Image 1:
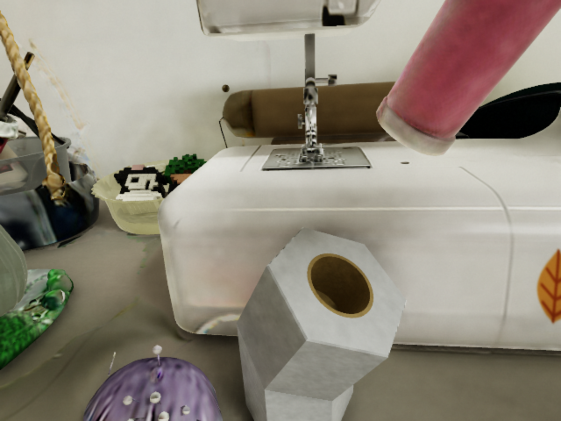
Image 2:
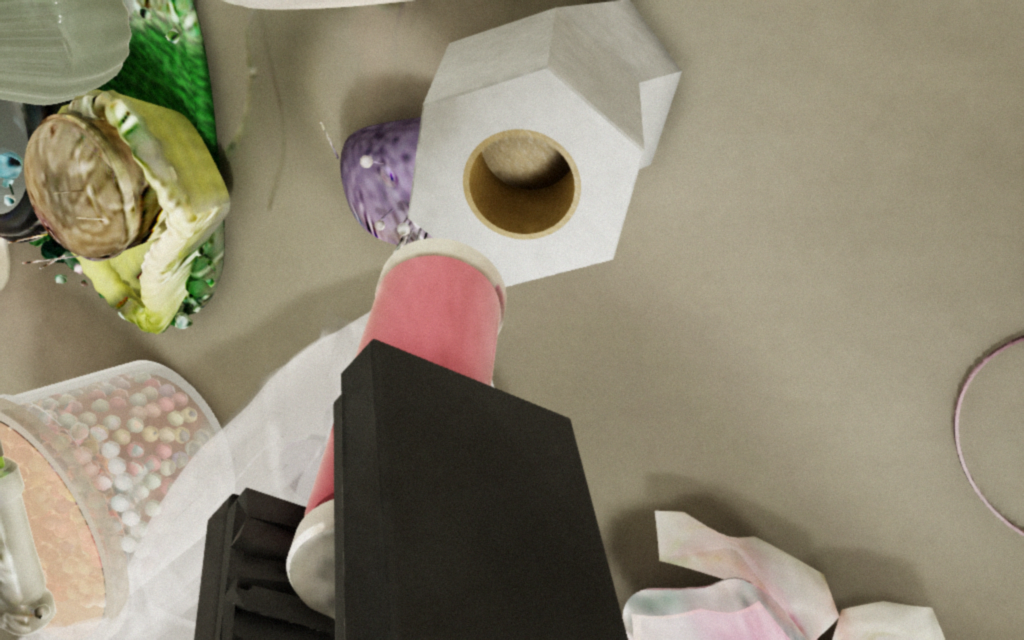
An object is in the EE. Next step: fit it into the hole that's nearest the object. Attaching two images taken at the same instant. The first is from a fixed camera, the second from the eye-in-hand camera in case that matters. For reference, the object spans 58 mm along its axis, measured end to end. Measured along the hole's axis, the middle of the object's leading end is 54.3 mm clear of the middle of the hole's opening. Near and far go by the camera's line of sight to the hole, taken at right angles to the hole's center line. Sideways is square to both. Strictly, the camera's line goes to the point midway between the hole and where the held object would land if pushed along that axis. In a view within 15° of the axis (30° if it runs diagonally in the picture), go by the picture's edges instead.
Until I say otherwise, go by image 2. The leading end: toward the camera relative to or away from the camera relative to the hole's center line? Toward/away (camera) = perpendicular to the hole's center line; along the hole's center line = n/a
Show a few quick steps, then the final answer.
Image 2: leading end at [443, 292], hole at [521, 186]
Image 1: leading end at [410, 131], hole at [340, 283]
Let g be the gap along the axis, d the offset away from image 2's camera, and s the offset to the right in image 2
s ≈ -10.0 mm
In image 2 it looks 18.8 mm out along the axis: 0.45 g + 0.89 d + 0.05 s = 18.8
In image 1 it looks 42.4 mm out along the axis: 0.72 g - 0.69 d + 0.05 s = 42.4
Solving: g = 54.1 mm, d = -5.7 mm
Answer: toward

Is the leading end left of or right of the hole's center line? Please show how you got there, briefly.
Leading end at [443, 292], hole at [521, 186]
Gap along the axis ≈ 54.3 mm
Pushed straight in, it lands at [480, 152]
Its miss has a component of 47.5 px left
Scale that way ≈ 4.74 px/mm
Offset = 47.5 / 4.74 = 10.0 mm
Answer: left

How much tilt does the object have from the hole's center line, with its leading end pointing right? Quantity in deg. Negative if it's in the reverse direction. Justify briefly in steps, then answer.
Leading end at [443, 292]
10 mm back along its center line: [434, 329]
If it were straight, that would be at [434, 327]
The difference has a component of 1.2 px right
At about 6.55 px/mm, that's 1.2 / 6.55 = 0.2 mm
Its tail end leans asin(0.2 / 10) = 1° that way, so its leading end points left
Answer: -1

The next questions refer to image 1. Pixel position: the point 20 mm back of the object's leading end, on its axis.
[462, 57]

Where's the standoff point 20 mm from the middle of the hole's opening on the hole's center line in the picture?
[369, 246]

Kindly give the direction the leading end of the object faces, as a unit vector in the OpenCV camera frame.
[-0.34, 0.67, 0.66]

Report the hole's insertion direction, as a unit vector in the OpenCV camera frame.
[-0.34, 0.70, 0.63]

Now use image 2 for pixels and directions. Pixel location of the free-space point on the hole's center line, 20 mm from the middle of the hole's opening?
[514, 232]

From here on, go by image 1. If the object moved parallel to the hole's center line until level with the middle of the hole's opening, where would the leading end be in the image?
[323, 257]

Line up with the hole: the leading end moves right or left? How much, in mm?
10.1 mm right

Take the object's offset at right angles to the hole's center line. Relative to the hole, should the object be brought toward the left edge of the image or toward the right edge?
It should be brought toward the right edge.
